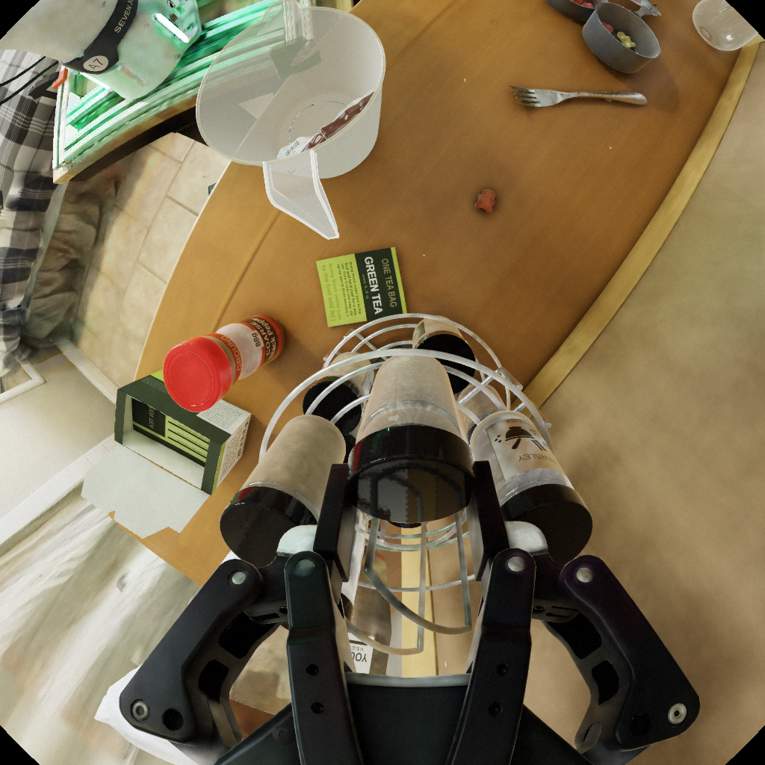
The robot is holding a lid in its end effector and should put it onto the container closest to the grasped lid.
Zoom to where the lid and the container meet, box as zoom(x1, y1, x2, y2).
zoom(300, 330, 520, 550)
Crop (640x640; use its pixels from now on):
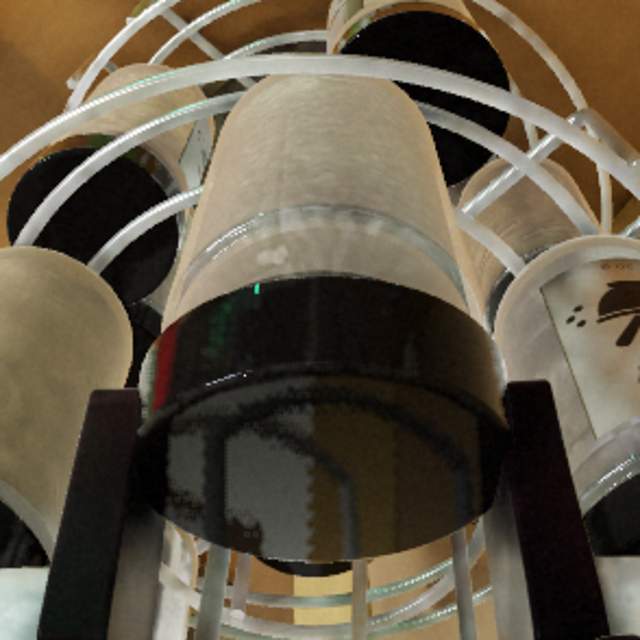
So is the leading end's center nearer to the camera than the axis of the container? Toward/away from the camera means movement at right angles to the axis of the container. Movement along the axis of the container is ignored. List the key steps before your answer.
Leading end at [323, 394], container at [322, 358]
Gap along the axis ≈ 10.1 mm
Pushed straight on, it lands at [324, 353]
Its miss has a component of 5.8 px nearer to the camera
Scale that way ≈ 6.54 px/mm
Offset = 5.8 / 6.54 = 0.9 mm
=> Yes
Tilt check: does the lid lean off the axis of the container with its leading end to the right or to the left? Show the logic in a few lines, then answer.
Leading end at [323, 394]
10 mm back along its center line: [323, 464]
If it were straight, that would be at [321, 442]
The difference has a component of 2.6 px to the right
At about 8.72 px/mm, that's 2.6 / 8.72 = 0.3 mm
Its back end leans asin(0.3 / 10) = 2° that way, so its leading end points to the left
=> Left
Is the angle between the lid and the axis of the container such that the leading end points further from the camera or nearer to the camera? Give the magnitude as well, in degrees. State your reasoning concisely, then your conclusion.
Leading end at [323, 394]
10 mm back along its center line: [323, 464]
If it were straight, that would be at [321, 442]
The difference has a component of 26.3 px further from the camera
At about 6.94 px/mm, that's 26.3 / 6.94 = 3.8 mm
Its back end leans asin(3.8 / 10) = 22° that way, so its leading end points nearer to the camera
=> Nearer, 22°
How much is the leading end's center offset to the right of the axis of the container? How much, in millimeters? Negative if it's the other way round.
+0.2
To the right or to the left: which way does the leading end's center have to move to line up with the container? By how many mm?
Left, 0.2 mm
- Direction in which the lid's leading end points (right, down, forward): [0.04, -0.67, 0.74]
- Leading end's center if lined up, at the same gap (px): [321, 400]
